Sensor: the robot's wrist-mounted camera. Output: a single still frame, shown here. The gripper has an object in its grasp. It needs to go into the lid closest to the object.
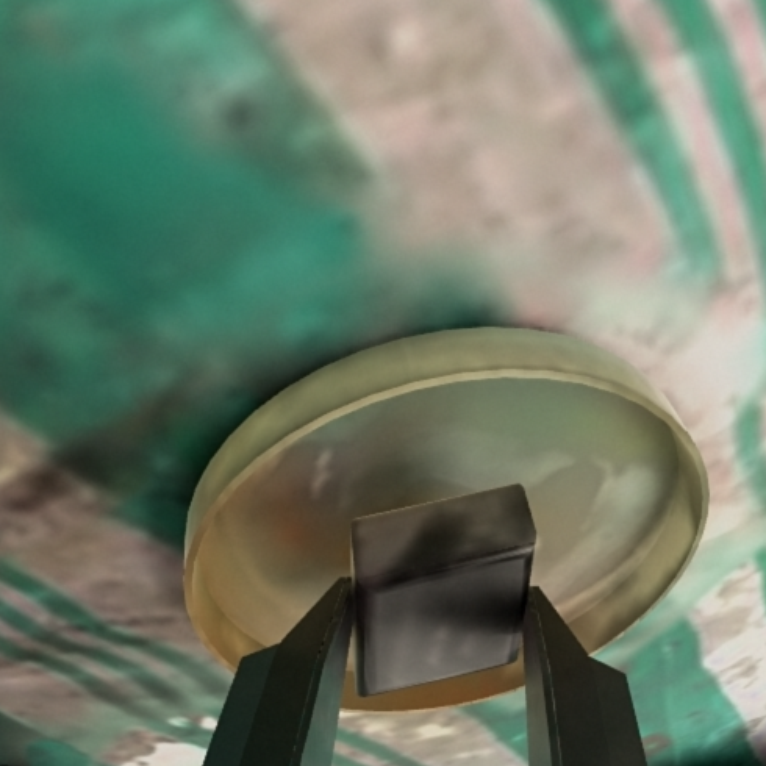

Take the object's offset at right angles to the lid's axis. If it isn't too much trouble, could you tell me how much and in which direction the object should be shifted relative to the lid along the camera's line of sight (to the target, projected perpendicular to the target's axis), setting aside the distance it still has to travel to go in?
13 mm away from the camera

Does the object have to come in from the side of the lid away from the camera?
No

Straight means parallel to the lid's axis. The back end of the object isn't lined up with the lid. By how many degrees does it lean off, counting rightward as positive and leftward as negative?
-3°

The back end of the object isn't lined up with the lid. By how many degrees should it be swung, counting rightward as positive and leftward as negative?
+3°

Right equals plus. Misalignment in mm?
-5 mm
